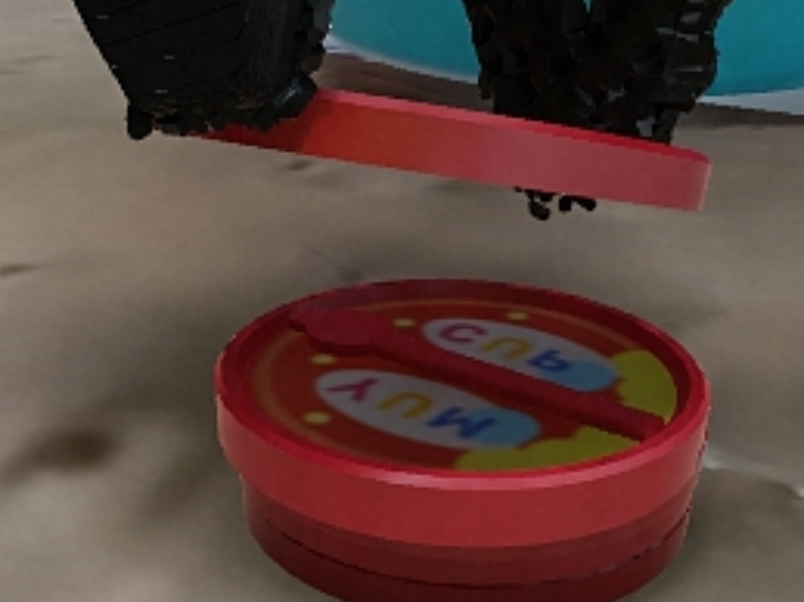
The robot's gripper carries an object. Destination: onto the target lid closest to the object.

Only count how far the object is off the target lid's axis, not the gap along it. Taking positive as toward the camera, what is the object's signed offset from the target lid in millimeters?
+4.3 mm
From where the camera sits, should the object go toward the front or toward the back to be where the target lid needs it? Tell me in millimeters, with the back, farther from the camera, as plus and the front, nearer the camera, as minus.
+4.3 mm
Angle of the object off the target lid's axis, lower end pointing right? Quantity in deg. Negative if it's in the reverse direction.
-6
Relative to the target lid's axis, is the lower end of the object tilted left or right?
left
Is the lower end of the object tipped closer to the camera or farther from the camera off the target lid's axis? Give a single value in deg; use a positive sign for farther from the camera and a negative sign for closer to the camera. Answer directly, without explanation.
-14
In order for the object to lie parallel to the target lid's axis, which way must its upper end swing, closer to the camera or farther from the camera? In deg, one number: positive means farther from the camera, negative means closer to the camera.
-14
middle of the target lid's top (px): (463, 361)
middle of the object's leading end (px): (419, 167)
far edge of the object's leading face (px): (418, 163)
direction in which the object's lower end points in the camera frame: [-0.14, 0.92, 0.36]
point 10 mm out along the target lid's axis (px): (468, 265)
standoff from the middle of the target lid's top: 20.1 mm
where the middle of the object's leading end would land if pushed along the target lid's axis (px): (413, 377)
